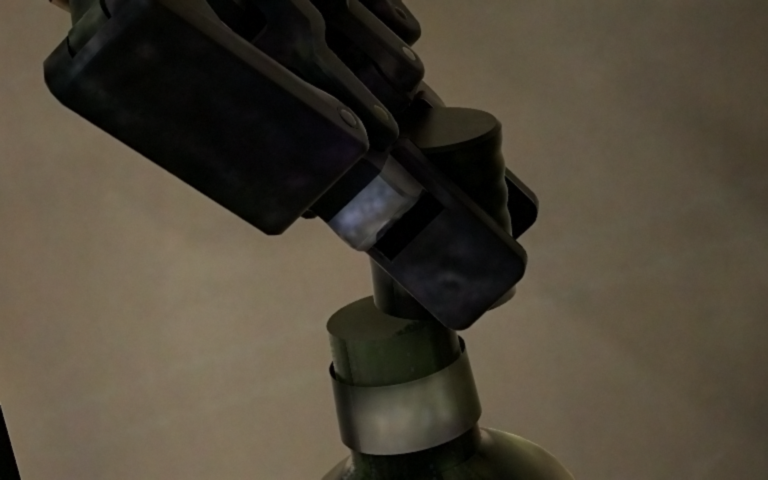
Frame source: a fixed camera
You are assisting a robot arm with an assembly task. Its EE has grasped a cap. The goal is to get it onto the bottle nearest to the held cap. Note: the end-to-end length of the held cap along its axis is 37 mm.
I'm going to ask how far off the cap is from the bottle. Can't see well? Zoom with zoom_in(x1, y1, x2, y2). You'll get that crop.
zoom_in(230, 20, 620, 410)
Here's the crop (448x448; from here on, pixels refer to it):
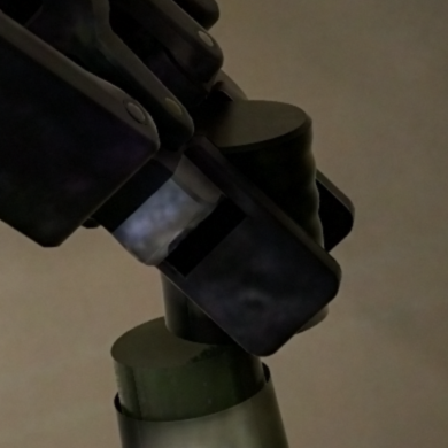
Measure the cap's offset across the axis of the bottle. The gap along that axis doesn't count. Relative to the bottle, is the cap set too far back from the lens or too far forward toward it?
Too far forward toward the lens, 7 mm.
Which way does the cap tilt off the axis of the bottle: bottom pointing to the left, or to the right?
Left
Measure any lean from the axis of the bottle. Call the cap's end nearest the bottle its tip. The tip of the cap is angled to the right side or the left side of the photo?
It is angled to the left side.
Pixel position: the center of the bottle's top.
(181, 337)
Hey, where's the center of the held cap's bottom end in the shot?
(247, 314)
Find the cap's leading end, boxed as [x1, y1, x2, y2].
[165, 285, 329, 345]
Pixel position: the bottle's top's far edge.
(177, 312)
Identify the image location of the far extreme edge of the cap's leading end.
(240, 286)
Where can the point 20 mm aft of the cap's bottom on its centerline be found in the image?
(237, 213)
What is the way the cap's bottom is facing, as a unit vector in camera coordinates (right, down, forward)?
[0.11, 0.94, 0.33]
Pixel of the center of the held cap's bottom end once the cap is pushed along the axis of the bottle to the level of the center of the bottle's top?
(252, 337)
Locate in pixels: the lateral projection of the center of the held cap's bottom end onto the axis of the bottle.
(176, 314)
